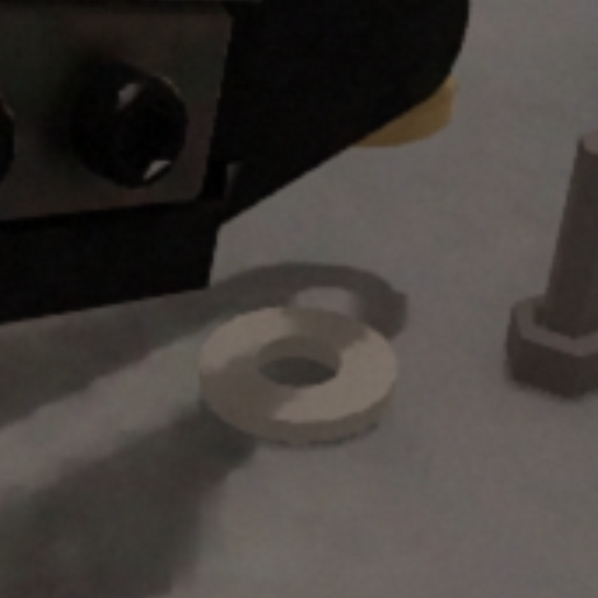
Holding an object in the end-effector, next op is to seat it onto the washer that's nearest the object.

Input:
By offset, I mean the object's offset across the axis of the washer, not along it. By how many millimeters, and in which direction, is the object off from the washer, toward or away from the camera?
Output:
11.3 mm away from the camera

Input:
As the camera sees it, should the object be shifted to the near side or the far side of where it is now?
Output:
the near side

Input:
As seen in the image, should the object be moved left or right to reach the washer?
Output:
Left

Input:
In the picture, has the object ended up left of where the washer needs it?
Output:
No
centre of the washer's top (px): (298, 361)
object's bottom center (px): (362, 105)
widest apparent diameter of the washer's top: 198 px
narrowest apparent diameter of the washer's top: 115 px
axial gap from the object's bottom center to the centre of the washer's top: 15.9 mm
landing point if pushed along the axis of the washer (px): (346, 287)
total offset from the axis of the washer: 11.8 mm
